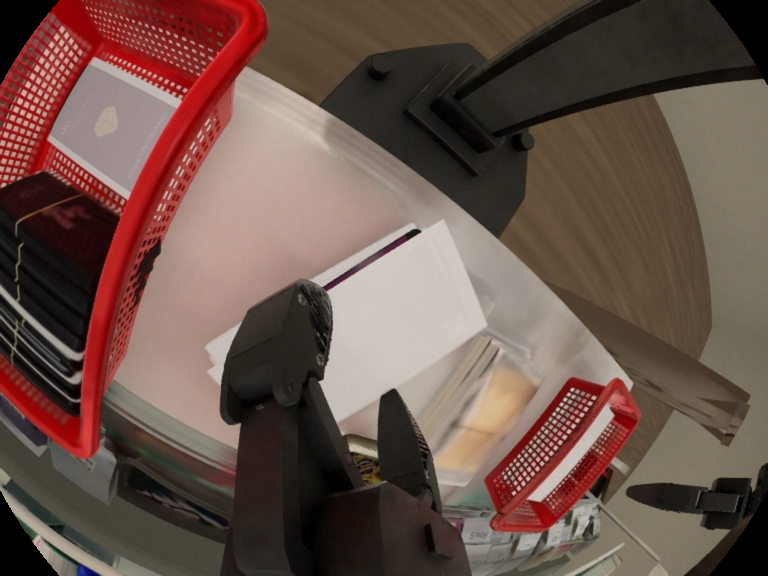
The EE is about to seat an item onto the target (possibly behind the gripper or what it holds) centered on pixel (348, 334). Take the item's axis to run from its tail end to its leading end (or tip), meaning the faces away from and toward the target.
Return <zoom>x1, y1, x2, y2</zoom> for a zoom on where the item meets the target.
<zoom>130, 156, 550, 576</zoom>
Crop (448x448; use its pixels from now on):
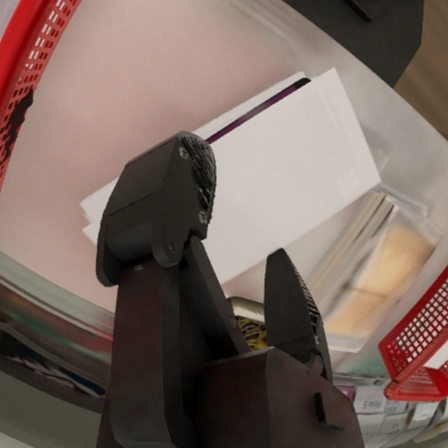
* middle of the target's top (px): [232, 190]
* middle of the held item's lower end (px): [240, 207]
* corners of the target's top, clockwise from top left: [100, 210], [308, 73], [356, 166], [170, 287]
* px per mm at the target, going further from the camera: 1.4
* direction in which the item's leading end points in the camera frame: [-0.28, -0.33, 0.90]
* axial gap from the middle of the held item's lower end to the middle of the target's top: 1.80 cm
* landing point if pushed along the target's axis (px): [236, 196]
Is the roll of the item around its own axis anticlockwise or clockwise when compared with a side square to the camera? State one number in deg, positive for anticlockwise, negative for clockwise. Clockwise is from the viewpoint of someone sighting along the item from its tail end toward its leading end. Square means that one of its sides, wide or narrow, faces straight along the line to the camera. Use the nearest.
12.9
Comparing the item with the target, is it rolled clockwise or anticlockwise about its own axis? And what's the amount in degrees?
clockwise, 0.3 deg
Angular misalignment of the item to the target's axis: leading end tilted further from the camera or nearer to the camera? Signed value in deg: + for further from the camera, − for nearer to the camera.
-6.9
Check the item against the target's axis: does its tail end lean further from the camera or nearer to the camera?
further
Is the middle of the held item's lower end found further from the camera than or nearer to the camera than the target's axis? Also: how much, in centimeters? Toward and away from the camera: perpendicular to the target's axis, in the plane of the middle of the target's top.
further, 0.48 cm
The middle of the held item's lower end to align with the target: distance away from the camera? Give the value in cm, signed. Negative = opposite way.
-0.48
